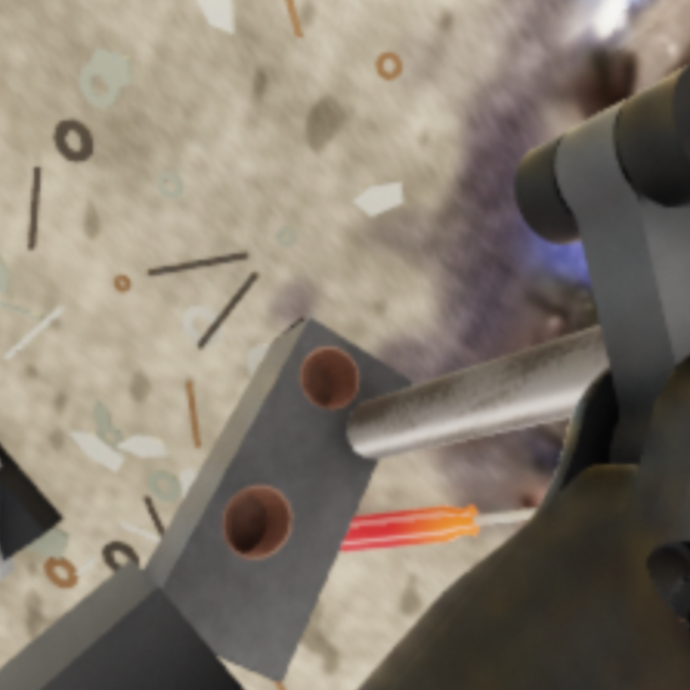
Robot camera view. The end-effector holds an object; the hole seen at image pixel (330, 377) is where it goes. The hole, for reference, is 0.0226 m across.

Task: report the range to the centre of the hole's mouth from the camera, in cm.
29.4 cm

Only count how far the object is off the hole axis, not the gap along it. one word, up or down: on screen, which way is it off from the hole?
down

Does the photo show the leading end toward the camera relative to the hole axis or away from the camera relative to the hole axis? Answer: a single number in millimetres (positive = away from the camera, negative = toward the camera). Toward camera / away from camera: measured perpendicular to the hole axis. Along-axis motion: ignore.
1

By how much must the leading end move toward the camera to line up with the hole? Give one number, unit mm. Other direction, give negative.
1

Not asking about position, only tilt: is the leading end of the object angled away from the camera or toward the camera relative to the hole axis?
Toward

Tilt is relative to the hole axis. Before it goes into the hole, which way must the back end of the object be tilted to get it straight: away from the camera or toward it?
The back end must be tilted 8° toward the camera.

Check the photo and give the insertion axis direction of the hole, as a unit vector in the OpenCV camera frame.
[-0.54, 0.28, 0.79]

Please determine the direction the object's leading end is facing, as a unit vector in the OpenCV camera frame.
[-0.65, 0.29, 0.70]

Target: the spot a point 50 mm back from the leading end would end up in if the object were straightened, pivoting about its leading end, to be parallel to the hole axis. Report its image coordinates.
(438, 411)

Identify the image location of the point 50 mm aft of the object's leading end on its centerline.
(456, 407)

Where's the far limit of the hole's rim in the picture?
(355, 369)

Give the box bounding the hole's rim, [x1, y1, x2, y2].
[302, 348, 357, 407]

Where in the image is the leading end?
(369, 430)

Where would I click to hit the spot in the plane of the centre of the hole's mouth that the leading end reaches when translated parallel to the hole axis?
(352, 435)
